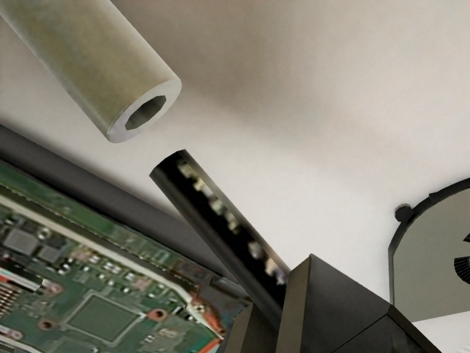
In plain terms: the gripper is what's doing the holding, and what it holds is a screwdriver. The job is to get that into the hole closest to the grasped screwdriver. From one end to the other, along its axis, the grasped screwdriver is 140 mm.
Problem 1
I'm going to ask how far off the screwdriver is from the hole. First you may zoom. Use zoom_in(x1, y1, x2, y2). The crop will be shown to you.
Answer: zoom_in(50, 30, 330, 310)
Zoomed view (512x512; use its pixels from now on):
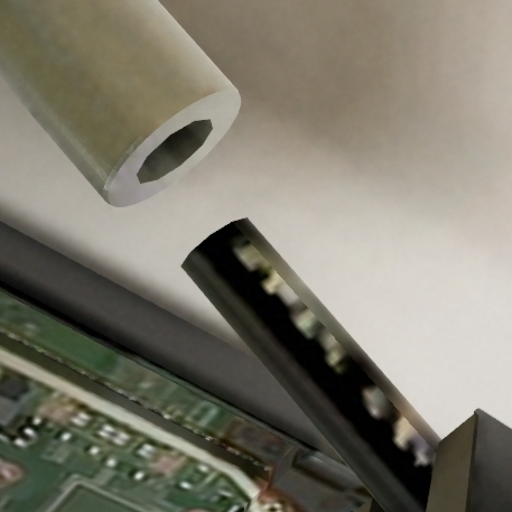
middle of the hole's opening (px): (176, 150)
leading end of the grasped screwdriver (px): (214, 241)
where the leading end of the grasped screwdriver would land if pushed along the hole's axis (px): (156, 175)
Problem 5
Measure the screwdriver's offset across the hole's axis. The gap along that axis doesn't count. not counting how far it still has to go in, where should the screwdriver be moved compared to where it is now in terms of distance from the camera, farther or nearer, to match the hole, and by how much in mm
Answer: nearer, 2.5 mm
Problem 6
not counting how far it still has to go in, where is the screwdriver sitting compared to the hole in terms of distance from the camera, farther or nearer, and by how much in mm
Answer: farther, 2.5 mm
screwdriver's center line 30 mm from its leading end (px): (379, 433)
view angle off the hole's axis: 72 deg
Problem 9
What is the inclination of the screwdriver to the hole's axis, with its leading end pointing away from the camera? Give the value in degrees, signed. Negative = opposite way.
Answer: -1
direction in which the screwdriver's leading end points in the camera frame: [-0.66, -0.75, 0.09]
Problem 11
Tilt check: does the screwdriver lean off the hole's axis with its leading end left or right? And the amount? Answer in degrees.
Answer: 0 deg
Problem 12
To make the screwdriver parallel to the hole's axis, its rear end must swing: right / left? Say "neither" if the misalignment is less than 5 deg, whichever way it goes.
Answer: neither
